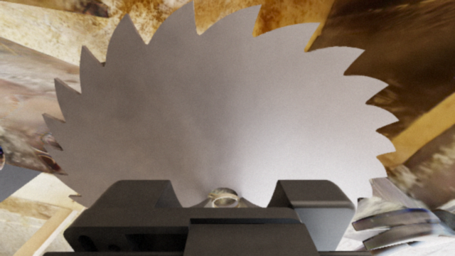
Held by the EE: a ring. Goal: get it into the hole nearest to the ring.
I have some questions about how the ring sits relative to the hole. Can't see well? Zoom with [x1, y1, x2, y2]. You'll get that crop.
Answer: [180, 150, 280, 250]
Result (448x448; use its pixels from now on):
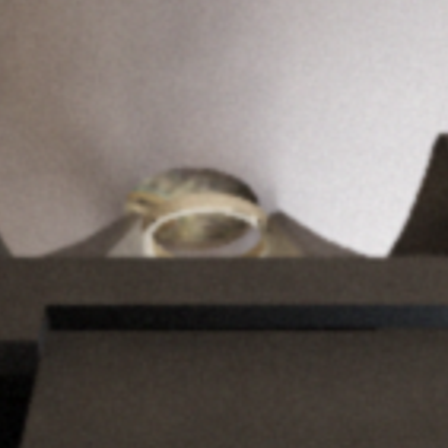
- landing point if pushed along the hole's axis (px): [206, 224]
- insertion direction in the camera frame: [-0.01, -0.51, 0.86]
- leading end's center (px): [206, 231]
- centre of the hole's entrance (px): [192, 211]
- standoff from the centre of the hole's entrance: 1.6 mm

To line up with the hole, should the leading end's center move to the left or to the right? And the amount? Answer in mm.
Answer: 3.3 mm left

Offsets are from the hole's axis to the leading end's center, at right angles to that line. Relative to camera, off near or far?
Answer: Far

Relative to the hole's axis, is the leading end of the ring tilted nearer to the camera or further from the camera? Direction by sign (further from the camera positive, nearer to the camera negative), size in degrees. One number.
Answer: -3

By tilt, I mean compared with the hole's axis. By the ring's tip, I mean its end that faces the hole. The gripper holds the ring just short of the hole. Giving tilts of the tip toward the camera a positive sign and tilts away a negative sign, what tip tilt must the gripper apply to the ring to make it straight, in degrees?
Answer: -3°
